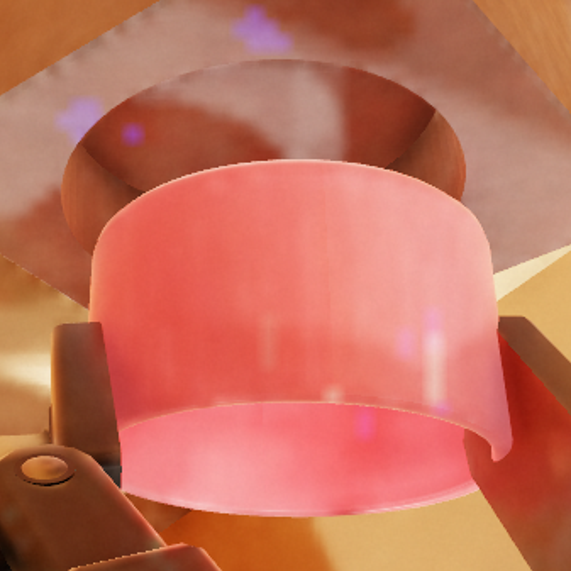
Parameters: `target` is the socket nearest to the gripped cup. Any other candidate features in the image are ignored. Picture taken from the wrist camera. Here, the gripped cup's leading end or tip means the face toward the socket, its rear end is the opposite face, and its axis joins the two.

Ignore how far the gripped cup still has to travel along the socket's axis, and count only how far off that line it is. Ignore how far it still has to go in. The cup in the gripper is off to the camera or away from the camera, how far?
Away from the camera, 2.1 mm.

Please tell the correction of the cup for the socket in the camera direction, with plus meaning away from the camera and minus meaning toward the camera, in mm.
-2.1 mm

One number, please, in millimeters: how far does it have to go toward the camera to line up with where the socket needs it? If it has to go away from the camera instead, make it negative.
+2.1 mm

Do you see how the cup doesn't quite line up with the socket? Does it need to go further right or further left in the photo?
It needs to go further left.

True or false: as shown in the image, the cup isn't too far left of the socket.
True

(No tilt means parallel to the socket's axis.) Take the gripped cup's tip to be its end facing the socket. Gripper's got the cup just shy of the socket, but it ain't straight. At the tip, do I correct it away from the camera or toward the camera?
Away

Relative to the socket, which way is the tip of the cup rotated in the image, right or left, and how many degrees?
Right, 3 degrees

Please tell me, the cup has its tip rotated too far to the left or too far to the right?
Too far to the right.

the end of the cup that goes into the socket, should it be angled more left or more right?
left
